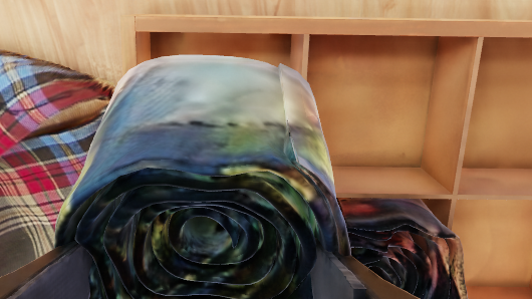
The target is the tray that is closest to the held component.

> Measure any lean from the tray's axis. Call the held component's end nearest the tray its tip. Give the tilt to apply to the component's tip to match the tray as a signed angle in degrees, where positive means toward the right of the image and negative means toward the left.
-2°

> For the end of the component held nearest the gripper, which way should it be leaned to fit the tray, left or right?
right

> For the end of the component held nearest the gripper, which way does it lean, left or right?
left

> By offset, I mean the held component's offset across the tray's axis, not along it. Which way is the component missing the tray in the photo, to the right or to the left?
It's missing it to the left.

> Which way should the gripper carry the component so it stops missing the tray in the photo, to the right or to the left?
It should carry it to the right.

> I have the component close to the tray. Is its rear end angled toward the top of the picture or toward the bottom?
Bottom

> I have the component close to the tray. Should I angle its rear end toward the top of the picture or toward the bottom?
Top
